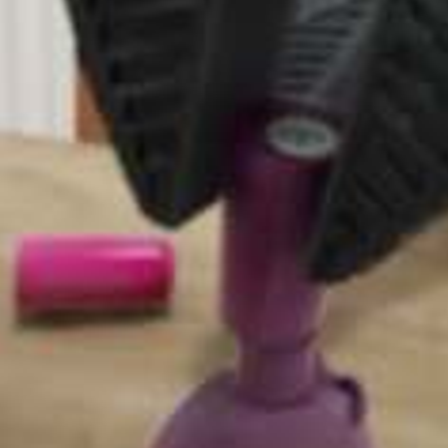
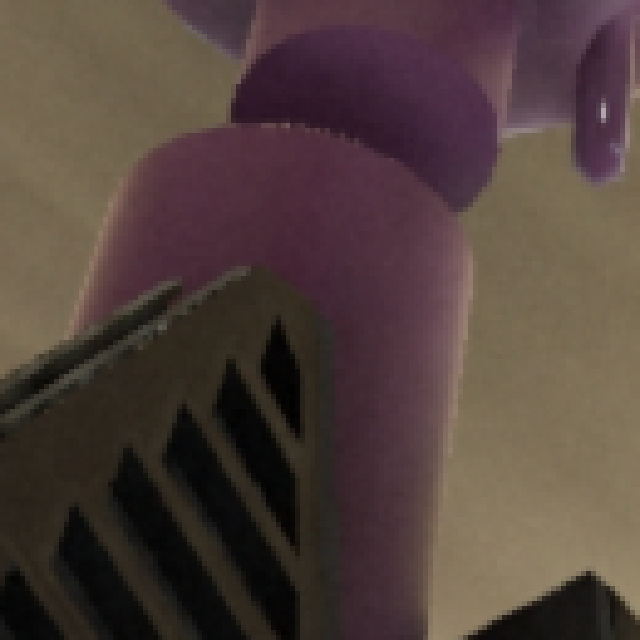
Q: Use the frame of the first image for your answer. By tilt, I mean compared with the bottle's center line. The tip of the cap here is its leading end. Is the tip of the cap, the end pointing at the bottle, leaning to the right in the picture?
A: No

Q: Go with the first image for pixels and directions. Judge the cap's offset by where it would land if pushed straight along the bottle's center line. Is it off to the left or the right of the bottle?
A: left

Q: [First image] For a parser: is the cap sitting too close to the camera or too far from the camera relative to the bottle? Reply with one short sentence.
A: It is too close to the camera.

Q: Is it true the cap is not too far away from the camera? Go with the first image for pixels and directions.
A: Yes

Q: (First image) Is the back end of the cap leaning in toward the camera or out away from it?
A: toward

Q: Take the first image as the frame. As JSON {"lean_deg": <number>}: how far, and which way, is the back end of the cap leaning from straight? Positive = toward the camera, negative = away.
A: {"lean_deg": 8}

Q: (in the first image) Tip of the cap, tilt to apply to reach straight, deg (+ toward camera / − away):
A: 8°
